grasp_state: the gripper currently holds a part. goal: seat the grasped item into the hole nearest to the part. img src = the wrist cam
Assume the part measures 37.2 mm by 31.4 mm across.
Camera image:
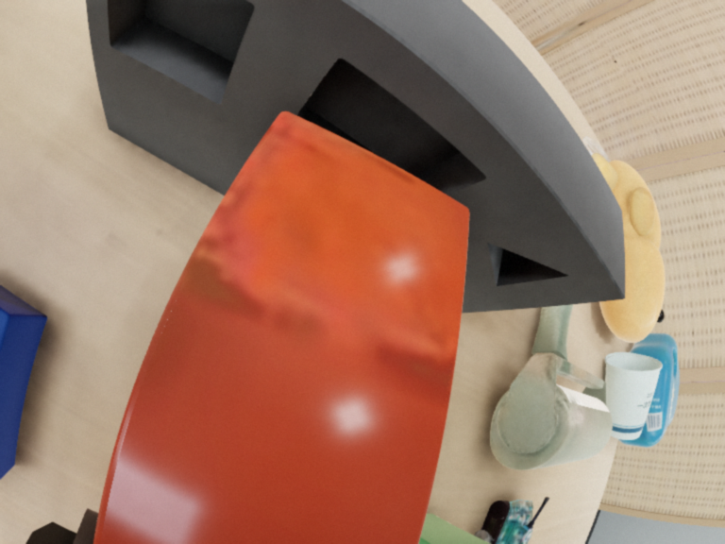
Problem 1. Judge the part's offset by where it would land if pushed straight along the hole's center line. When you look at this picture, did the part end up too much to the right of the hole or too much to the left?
left
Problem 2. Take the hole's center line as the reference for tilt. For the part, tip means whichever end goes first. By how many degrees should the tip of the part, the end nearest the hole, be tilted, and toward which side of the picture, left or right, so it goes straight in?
3.4° to the right
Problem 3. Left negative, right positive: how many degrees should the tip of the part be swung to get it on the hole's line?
3.4°
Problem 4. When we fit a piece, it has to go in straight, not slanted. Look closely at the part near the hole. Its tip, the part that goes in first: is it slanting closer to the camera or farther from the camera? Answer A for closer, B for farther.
B
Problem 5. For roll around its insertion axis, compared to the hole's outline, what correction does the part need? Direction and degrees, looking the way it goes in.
Clockwise 10.7°
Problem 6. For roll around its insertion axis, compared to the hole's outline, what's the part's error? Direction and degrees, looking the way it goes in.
Counterclockwise 10.7°
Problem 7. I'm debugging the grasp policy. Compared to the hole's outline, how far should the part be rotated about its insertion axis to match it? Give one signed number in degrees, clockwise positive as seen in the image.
10.7°
